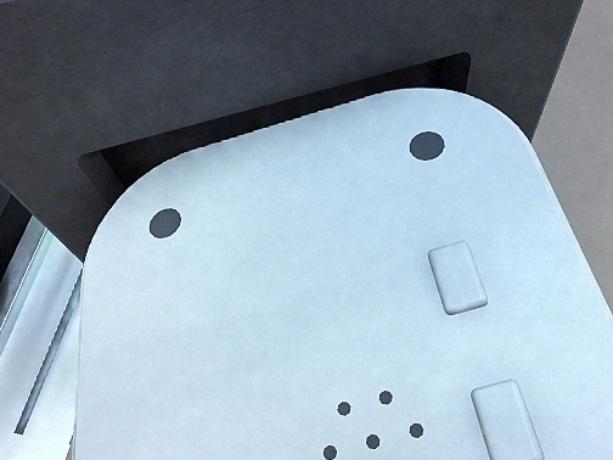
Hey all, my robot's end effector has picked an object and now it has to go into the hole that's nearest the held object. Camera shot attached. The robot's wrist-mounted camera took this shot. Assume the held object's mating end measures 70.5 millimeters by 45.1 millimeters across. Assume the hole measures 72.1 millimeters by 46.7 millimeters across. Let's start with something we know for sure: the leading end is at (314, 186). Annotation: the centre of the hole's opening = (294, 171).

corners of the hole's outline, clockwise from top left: (71, 157), (473, 49), (448, 181), (156, 265)
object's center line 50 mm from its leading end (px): (366, 439)
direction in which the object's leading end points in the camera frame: [-0.19, -0.80, 0.57]
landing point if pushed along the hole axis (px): (308, 167)
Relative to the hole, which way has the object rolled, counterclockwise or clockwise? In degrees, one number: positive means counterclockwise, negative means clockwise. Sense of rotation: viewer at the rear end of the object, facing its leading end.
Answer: 9
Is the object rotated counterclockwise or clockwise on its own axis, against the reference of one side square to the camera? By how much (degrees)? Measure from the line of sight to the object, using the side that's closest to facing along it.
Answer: counterclockwise, 8°
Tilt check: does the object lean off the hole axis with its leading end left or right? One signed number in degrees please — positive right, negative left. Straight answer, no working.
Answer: 5
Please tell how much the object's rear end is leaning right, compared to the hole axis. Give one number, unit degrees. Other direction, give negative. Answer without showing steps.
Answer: -5
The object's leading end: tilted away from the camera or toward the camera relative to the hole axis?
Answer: away
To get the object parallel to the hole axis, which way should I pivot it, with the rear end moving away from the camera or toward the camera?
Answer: away
